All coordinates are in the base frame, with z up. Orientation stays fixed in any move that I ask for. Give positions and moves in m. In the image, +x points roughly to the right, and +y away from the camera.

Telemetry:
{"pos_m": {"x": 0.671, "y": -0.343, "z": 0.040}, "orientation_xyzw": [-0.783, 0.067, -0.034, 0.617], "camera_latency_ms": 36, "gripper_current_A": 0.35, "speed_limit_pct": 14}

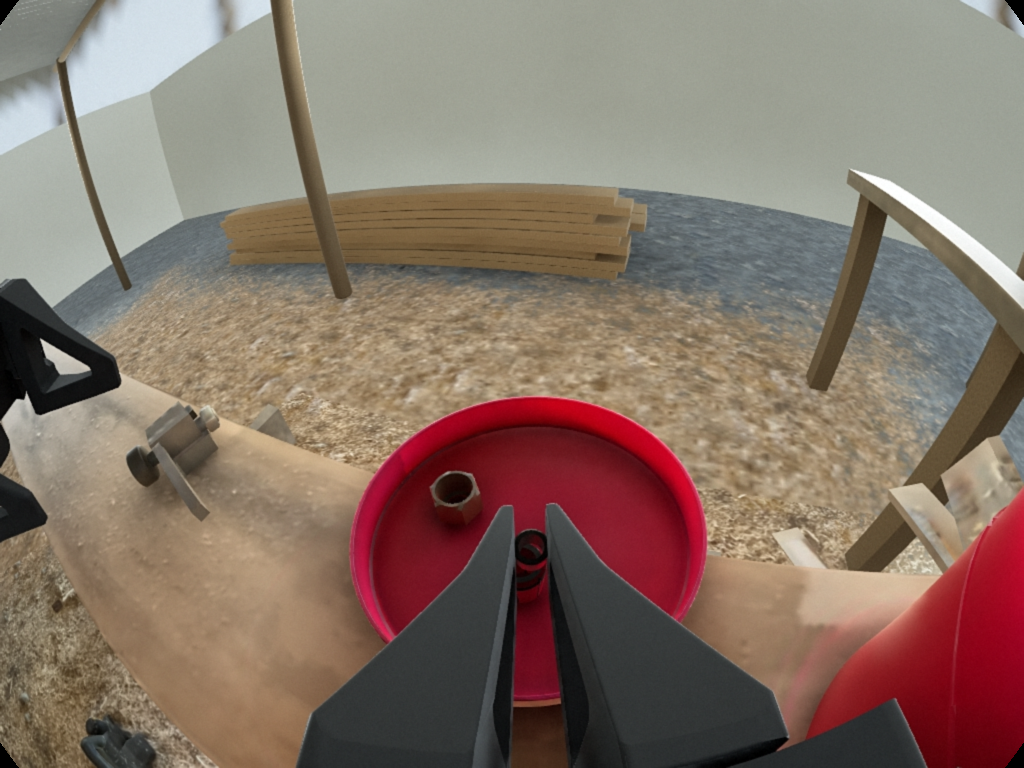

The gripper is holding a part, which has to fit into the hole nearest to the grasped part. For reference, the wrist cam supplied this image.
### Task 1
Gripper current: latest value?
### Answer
0.35 A
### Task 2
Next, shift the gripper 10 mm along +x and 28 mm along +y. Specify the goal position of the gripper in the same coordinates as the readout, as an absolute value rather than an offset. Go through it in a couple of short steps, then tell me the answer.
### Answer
Now at {"x": 0.671, "y": -0.343, "z": 0.040}
Move by {"x": 0.010, "y": 0.028, "z": 0.000}
x: 0.671 + 0.010 = 0.681
y: -0.343 + 0.028 = -0.315
z: 0.040 + 0.000 = 0.040
Answer: {"x": 0.681, "y": -0.315, "z": 0.040}
